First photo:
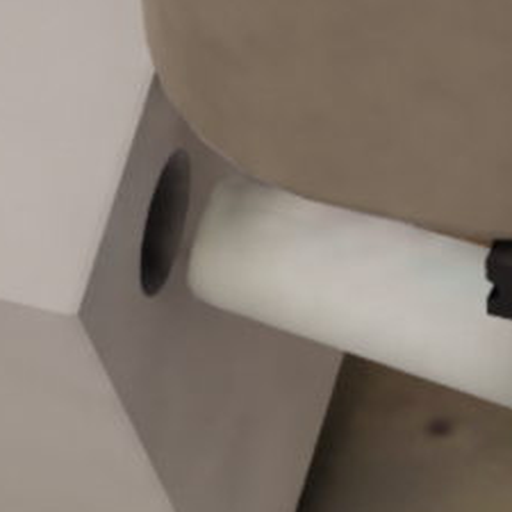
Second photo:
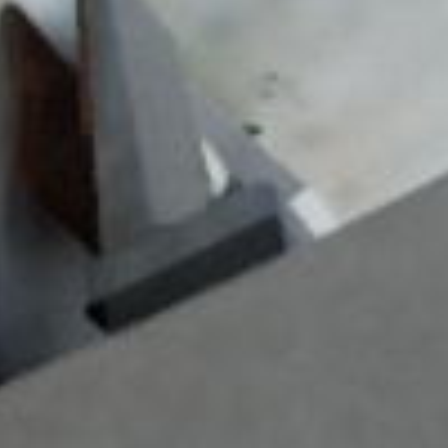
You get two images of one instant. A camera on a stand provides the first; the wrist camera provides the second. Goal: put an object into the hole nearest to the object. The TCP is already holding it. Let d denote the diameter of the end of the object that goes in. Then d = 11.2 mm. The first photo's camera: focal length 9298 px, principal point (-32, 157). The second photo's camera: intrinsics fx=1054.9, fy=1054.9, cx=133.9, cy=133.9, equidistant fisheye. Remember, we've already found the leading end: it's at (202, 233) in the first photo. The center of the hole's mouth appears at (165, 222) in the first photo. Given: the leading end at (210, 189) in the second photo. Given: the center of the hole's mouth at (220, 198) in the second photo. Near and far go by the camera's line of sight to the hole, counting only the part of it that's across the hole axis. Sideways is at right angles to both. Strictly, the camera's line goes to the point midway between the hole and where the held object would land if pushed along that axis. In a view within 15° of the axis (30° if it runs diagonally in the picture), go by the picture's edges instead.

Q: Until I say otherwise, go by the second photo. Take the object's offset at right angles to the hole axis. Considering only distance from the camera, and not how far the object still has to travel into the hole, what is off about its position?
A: It is too far from the camera

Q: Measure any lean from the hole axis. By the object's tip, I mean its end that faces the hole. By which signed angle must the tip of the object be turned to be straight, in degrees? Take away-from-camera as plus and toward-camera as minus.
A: +6°

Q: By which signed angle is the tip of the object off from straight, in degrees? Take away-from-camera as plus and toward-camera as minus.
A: -6°
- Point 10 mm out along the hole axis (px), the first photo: (288, 250)
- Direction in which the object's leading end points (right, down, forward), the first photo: [-0.94, -0.29, 0.19]
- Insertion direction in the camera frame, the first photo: [-0.94, -0.21, 0.28]
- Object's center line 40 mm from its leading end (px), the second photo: (99, 54)
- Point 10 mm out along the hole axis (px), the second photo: (195, 171)
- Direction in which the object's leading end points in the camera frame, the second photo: [0.57, 0.68, 0.47]
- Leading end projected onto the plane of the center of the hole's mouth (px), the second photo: (216, 196)
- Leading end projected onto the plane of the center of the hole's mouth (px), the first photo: (169, 226)
